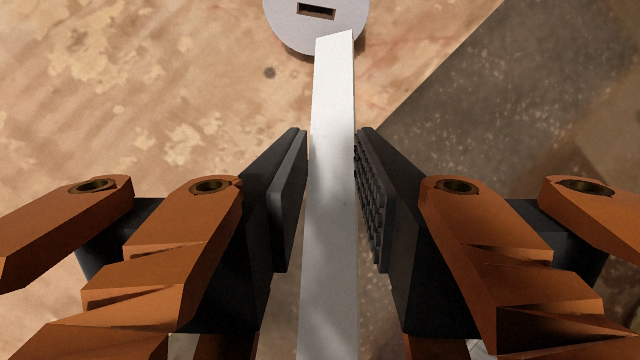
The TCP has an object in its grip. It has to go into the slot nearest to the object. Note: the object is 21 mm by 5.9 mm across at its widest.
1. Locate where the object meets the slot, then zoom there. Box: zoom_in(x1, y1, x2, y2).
zoom_in(190, 0, 410, 220)
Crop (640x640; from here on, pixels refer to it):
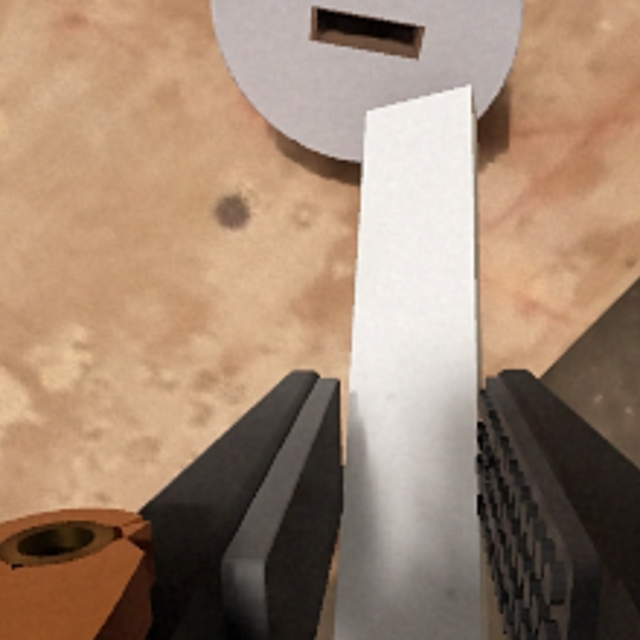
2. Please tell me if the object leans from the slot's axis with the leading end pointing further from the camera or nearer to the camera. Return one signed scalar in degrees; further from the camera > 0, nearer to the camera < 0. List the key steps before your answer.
Leading end at (421, 111)
50 mm back along its center line: (417, 315)
If it were straight, that would be at (414, 311)
The difference has a component of 3.5 px further from the camera
At about 3.93 px/mm, that's 3.5 / 3.93 = 0.9 mm
Its back end leans asin(0.9 / 50) = 1° that way, so its leading end points nearer to the camera
Final answer: -1
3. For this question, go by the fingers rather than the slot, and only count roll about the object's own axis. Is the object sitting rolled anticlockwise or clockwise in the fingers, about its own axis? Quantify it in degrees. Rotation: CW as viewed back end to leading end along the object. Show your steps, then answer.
Across its leading end, its midline runs from (371, 124) to (474, 98)
Square in the fingers, that would run from (368, 111) to (474, 111)
So it's rolled about 15° anticlockwise
Final answer: 15 degrees anticlockwise
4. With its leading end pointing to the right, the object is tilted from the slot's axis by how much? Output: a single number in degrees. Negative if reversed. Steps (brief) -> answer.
Leading end at (421, 111)
50 mm back along its center line: (417, 315)
If it were straight, that would be at (414, 311)
The difference has a component of 2.9 px to the right
At about 5.84 px/mm, that's 2.9 / 5.84 = 0.5 mm
Its back end leans asin(0.5 / 50) = 1° that way, so its leading end points to the left
Final answer: -1
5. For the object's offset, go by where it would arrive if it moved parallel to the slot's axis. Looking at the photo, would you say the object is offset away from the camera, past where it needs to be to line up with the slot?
No
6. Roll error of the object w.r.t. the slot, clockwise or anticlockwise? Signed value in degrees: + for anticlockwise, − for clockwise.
26
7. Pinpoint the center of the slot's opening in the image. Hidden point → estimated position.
(366, 33)
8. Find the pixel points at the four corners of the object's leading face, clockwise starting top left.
(366, 111), (471, 85), (476, 111), (375, 136)
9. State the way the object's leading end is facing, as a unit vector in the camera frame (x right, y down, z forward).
[0.04, -0.92, 0.40]
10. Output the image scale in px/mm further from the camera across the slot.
4.7
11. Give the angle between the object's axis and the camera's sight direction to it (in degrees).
38
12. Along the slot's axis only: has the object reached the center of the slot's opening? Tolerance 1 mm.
no
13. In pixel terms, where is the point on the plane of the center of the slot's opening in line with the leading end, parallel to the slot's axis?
(424, 25)
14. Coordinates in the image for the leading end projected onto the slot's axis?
(359, 118)
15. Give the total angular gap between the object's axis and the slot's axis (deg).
1
